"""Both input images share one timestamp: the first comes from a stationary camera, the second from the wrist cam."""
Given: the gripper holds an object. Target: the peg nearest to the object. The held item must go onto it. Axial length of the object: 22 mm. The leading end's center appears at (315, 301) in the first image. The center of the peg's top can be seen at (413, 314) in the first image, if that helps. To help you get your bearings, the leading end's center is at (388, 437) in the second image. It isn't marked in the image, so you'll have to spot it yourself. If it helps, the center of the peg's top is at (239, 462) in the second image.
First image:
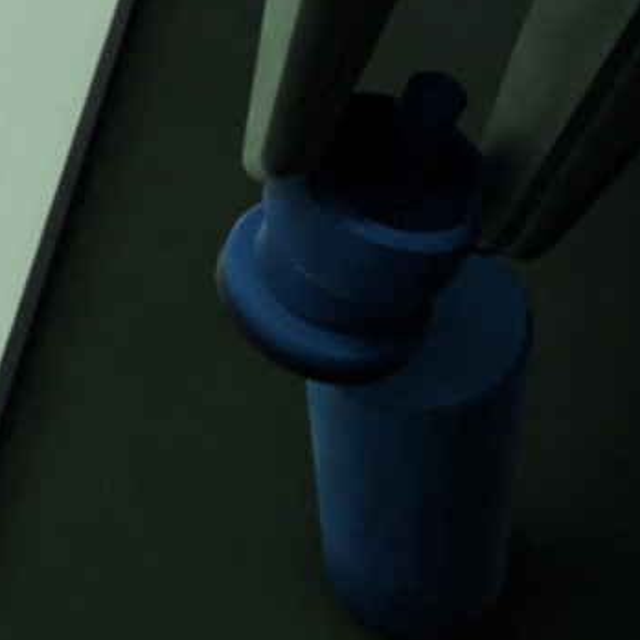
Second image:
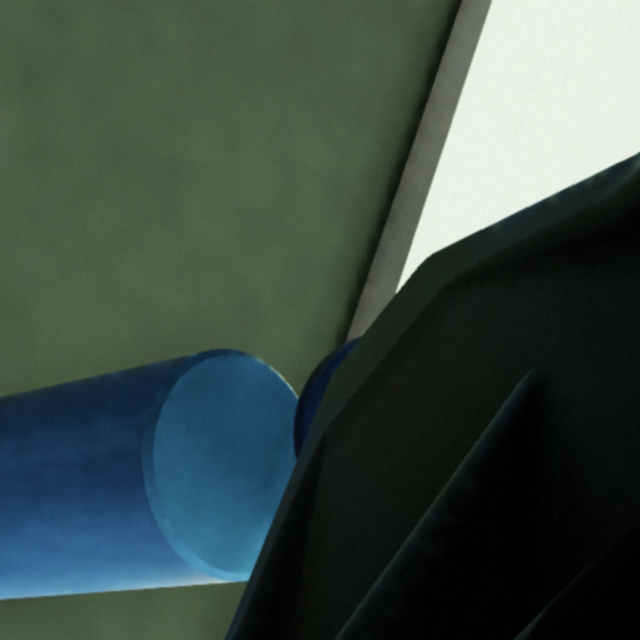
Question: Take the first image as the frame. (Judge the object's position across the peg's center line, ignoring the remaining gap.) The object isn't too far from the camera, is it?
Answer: No, it isn't.

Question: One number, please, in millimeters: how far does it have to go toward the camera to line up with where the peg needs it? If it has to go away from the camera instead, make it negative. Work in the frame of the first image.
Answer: -3.1 mm

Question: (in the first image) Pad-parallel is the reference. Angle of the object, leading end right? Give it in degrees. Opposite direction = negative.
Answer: 0

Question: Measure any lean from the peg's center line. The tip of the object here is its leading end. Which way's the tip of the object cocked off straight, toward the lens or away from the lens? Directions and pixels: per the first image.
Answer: Toward

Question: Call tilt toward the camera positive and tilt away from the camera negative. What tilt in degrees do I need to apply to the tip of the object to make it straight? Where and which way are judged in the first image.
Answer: -9°

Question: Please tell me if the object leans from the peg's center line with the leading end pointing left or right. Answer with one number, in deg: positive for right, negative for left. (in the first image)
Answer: -21

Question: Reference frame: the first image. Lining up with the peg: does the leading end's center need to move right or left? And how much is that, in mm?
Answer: Right, 6.5 mm

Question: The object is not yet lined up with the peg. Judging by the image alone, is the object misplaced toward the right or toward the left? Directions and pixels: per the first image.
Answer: Toward the left
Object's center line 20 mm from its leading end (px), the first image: (425, 112)
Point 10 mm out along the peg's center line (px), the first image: (414, 244)
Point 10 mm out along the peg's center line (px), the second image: (339, 447)
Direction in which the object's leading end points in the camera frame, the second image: [-0.34, 0.20, 0.92]
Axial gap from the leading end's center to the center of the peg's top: 7.6 mm
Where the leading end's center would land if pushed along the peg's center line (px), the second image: (313, 448)
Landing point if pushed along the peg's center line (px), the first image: (320, 351)

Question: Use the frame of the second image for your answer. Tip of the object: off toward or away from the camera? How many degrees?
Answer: Away, 23°

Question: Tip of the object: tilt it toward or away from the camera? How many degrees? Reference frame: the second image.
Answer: Toward, 23°
